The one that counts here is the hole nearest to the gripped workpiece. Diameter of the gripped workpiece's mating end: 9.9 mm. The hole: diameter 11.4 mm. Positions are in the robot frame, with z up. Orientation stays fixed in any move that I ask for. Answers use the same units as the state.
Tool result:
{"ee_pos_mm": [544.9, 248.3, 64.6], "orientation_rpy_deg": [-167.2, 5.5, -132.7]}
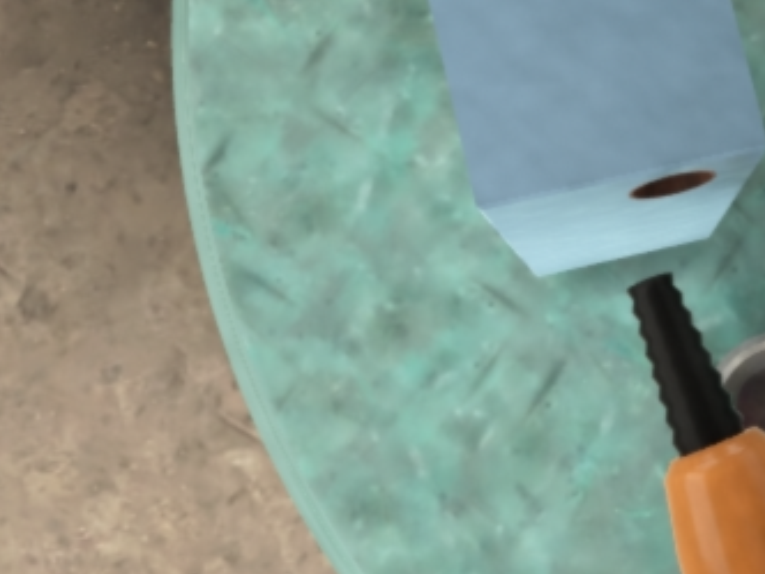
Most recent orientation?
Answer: [-167.2, 5.5, -132.7]
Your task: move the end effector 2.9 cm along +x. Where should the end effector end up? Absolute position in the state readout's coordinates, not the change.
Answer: [573.9, 248.3, 64.6]
